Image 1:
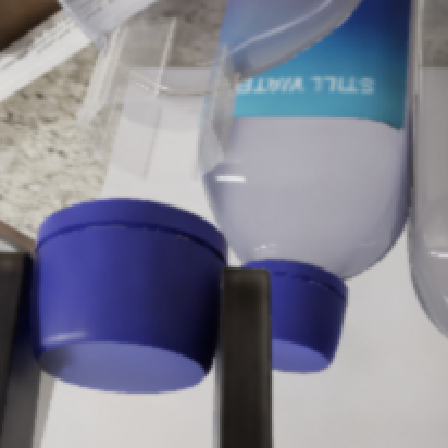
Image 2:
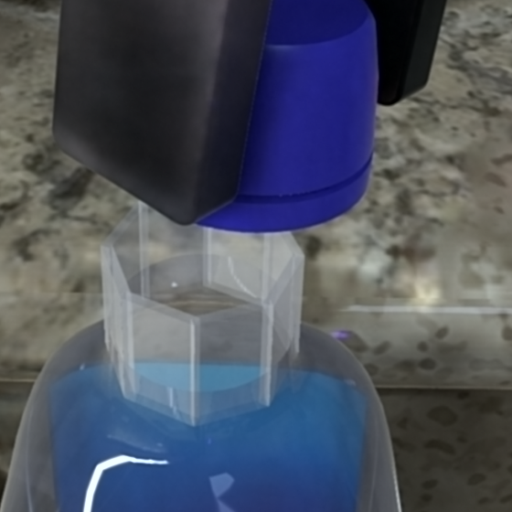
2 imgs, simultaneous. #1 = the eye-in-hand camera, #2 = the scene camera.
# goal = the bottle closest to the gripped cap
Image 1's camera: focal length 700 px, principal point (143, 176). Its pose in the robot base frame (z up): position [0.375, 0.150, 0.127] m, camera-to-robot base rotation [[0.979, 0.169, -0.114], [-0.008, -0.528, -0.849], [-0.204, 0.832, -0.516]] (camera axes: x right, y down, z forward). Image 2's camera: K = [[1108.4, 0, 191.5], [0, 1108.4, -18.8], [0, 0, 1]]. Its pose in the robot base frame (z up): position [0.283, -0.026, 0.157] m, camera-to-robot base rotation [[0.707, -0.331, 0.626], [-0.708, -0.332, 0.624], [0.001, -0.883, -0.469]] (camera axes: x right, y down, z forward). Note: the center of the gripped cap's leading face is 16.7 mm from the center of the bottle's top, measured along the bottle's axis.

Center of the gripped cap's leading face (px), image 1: (132, 242)
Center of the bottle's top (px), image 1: (150, 143)
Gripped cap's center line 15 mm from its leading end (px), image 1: (125, 328)
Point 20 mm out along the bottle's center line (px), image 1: (125, 245)
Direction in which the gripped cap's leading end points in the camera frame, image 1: [0.07, -0.84, 0.53]
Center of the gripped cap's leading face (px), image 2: (236, 161)
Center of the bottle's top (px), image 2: (202, 249)
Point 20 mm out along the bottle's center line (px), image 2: (203, 122)
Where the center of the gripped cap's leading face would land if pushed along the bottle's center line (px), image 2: (233, 268)
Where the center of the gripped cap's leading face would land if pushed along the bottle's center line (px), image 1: (152, 159)

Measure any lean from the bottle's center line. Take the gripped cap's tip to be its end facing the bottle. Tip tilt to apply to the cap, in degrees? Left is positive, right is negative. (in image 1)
-8°

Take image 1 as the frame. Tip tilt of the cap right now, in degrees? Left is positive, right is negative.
+8°

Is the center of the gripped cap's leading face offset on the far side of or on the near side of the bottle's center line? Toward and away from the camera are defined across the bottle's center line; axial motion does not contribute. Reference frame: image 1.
Far side

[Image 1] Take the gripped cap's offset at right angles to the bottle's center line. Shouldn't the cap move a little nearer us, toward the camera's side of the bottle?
Yes

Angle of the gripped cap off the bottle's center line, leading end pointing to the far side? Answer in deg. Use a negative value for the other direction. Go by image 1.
1

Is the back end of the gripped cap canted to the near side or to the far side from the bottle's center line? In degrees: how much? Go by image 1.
1° to the near side

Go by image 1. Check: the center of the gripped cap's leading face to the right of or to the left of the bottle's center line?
Right

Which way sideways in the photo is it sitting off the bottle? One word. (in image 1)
right
